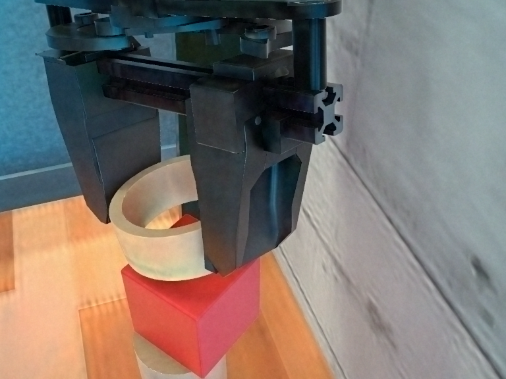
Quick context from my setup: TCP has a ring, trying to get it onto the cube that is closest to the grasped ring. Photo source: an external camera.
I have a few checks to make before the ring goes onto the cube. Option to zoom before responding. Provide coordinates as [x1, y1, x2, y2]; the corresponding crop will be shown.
[10, 89, 300, 379]
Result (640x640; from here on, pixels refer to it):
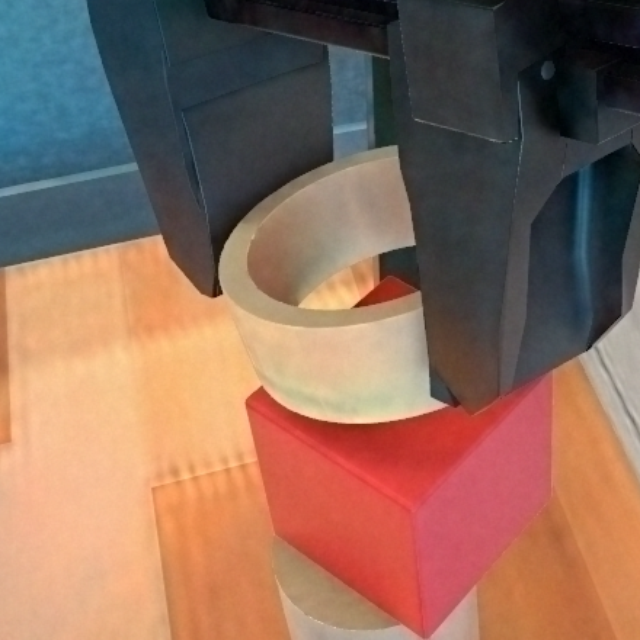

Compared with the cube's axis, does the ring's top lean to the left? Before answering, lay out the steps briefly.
Leading end at (404, 317)
10 mm back along its center line: (385, 256)
If it were straight, that would be at (398, 263)
The difference has a component of 12.4 px to the left
At about 7.9 px/mm, that's 12.4 / 7.9 = 1.6 mm
Its top leans asin(1.6 / 10) = 9° that way, so its leading end points to the right
Answer: yes

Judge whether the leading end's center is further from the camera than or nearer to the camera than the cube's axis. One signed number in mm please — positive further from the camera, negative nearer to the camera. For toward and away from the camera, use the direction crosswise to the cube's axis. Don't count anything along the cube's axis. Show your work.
Leading end at (404, 317), cube at (400, 381)
Gap along the axis ≈ 5.5 mm
Pushed straight on, it lands at (407, 345)
Its miss has a component of 34.9 px further from the camera
Scale that way ≈ 5.65 px/mm
Offset = 34.9 / 5.65 = 6.2 mm
Answer: 6.2

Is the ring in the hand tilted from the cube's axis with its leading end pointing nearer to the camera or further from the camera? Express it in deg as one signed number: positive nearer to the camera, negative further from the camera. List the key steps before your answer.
Leading end at (404, 317)
10 mm back along its center line: (385, 256)
If it were straight, that would be at (398, 263)
The difference has a component of 10.1 px further from the camera
At about 5.45 px/mm, that's 10.1 / 5.45 = 1.9 mm
Its top leans asin(1.9 / 10) = 11° that way, so its leading end points nearer to the camera
Answer: 11
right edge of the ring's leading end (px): (554, 280)
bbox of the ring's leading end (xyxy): [253, 228, 556, 424]
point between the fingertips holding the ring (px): (390, 312)
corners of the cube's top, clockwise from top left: (239, 399), (390, 270), (557, 363), (412, 513)
